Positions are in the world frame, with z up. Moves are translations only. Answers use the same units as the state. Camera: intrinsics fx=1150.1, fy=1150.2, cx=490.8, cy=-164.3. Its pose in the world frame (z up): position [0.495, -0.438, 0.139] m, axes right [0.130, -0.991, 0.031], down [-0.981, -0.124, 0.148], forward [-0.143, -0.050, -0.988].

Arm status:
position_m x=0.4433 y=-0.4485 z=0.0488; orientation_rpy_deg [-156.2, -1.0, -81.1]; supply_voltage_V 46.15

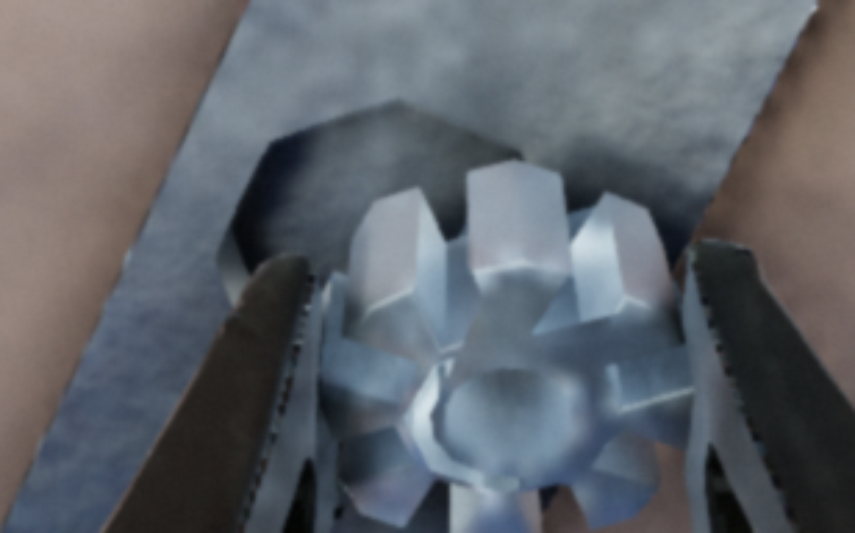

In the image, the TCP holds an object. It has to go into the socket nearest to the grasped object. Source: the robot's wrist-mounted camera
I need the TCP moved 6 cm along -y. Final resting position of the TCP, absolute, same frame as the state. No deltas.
x=0.4433 y=-0.5085 z=0.0488
